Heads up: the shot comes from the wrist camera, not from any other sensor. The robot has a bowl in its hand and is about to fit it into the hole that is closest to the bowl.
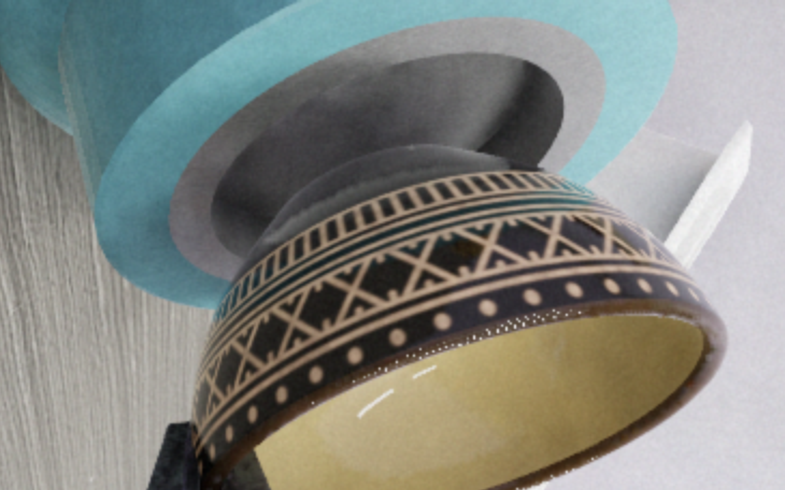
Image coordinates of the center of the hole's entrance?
[387, 178]
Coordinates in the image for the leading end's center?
[376, 218]
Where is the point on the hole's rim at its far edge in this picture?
[410, 247]
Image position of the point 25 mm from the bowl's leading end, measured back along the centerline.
[409, 307]
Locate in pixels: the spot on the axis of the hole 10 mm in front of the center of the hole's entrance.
[401, 215]
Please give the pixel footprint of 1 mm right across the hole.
4.4
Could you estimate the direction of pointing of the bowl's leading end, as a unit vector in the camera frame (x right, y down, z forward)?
[-0.26, -0.86, 0.44]
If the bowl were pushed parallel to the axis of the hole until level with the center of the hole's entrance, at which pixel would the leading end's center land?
[372, 206]
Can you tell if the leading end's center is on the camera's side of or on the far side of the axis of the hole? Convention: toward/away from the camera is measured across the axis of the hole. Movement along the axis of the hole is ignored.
Far side
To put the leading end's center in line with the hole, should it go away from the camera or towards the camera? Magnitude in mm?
10.5 mm towards
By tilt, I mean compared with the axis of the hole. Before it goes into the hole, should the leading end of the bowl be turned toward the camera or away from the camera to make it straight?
toward
